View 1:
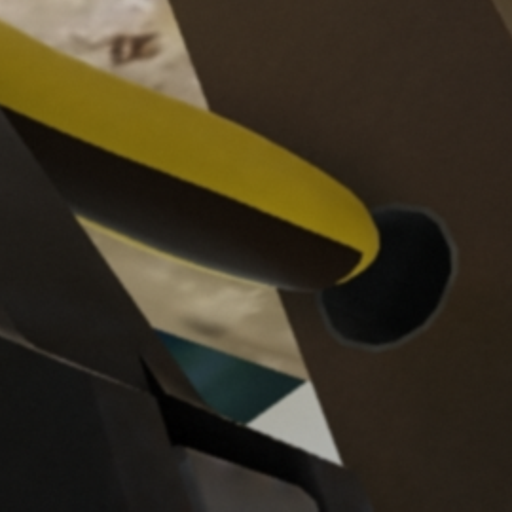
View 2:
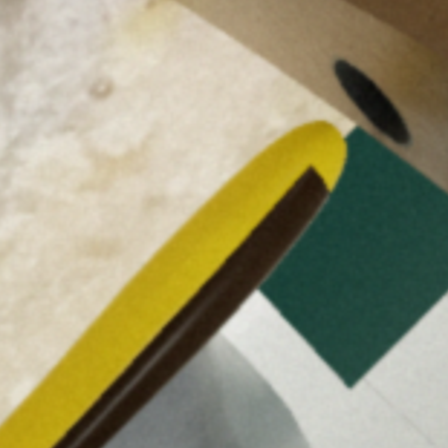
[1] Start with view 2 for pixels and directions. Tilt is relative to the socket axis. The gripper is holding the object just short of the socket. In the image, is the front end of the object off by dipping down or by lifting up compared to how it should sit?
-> up

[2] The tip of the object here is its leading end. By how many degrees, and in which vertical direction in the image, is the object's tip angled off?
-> 3.6° up

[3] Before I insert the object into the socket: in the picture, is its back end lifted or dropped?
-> Dropped

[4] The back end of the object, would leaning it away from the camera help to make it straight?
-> Yes
